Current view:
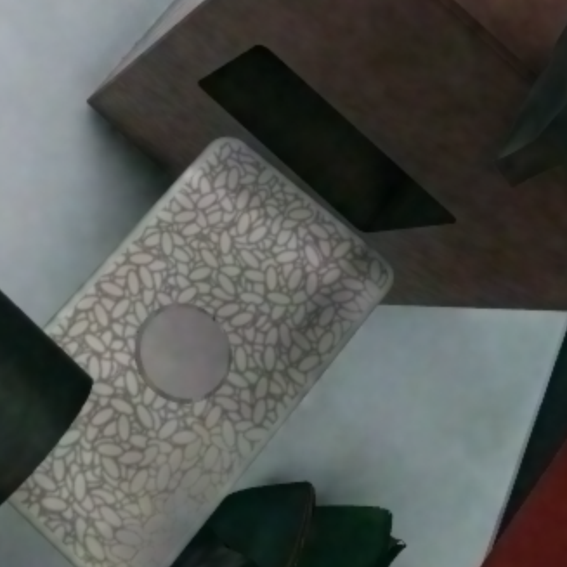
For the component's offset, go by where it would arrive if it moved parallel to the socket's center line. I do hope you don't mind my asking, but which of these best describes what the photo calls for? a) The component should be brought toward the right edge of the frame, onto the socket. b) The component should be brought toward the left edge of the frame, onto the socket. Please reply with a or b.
b
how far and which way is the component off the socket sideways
3 mm right
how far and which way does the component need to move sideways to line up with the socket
3 mm left
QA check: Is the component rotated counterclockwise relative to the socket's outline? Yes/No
Yes
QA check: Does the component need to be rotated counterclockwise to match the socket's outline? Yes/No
No
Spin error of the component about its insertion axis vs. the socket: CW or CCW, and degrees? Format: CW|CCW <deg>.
CCW 11
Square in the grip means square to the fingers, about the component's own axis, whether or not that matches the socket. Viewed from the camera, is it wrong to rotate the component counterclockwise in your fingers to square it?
Yes
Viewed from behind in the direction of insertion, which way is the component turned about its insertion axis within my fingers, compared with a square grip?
Anticlockwise
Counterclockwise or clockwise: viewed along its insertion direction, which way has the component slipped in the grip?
It has slipped counterclockwise in the grip.
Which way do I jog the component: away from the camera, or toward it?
toward
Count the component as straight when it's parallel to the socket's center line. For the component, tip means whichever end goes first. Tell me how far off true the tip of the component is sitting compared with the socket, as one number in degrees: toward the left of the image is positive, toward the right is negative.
-2°
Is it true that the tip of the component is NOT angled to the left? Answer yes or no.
yes
